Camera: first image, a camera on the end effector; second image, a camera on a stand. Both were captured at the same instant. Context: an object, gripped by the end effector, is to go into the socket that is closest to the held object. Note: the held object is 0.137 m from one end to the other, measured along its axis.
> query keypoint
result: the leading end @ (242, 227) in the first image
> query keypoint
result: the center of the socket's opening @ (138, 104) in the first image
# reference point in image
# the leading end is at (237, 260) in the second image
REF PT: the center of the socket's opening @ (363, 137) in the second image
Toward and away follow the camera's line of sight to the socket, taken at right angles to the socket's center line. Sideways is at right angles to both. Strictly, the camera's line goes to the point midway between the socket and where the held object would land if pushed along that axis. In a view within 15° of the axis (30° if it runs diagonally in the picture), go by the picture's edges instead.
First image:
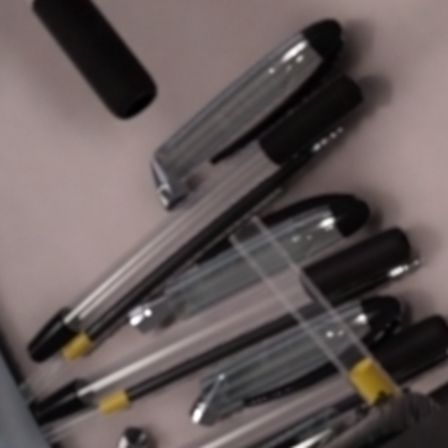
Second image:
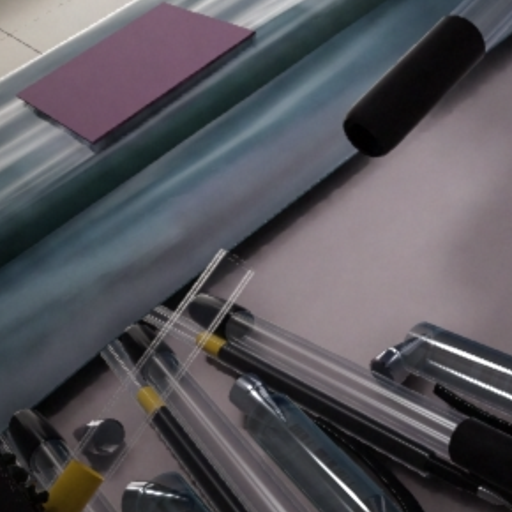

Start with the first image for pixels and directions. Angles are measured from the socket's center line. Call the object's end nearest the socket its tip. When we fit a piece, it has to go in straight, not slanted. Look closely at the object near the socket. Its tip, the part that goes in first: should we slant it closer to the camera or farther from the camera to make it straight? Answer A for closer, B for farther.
B
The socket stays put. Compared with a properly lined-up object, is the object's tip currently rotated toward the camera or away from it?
The tip is rotated 12° toward the camera.
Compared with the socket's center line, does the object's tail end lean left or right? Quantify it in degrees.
0 degrees
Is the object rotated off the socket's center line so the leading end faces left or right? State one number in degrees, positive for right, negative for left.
0
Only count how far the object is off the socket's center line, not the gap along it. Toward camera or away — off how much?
3.2 mm toward the camera.
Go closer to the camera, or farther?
Farther.
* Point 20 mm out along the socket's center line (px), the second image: (282, 227)
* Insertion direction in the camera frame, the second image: [0.53, -0.64, 0.55]
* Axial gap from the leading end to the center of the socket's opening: 28.9 mm
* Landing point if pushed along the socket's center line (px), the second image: (362, 124)
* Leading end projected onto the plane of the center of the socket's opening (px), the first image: (136, 98)
